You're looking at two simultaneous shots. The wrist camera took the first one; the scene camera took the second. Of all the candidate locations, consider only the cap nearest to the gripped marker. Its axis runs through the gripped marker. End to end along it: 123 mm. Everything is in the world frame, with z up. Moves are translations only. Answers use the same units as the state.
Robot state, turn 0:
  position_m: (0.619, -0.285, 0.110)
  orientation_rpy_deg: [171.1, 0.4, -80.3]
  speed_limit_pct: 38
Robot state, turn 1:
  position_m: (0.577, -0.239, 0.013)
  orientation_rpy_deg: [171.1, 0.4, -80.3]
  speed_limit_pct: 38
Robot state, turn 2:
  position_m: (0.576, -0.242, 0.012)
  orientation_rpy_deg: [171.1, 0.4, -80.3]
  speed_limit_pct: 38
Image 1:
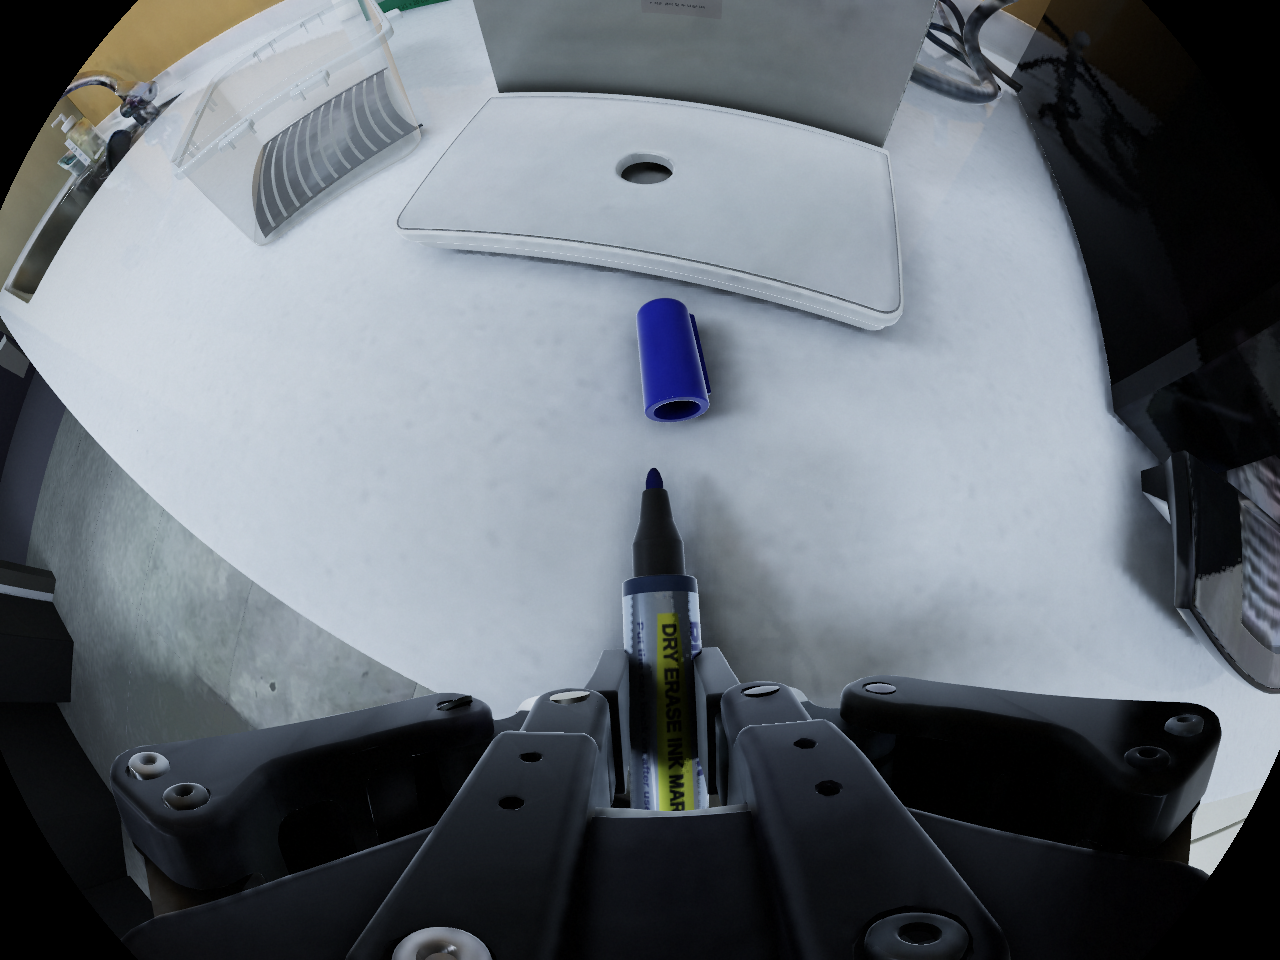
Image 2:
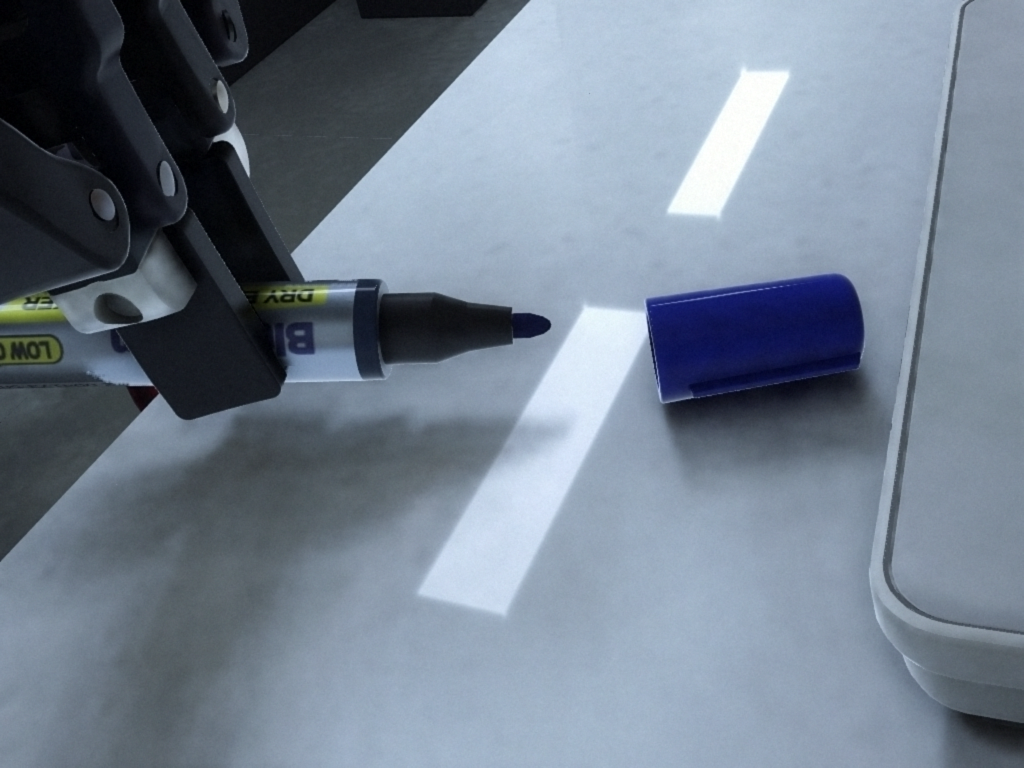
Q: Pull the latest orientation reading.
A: [171.1, 0.4, -80.3]

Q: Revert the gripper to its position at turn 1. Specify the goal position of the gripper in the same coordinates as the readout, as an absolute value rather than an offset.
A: (0.577, -0.239, 0.013)

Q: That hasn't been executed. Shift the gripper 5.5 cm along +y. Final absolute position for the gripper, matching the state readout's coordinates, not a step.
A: (0.576, -0.187, 0.012)
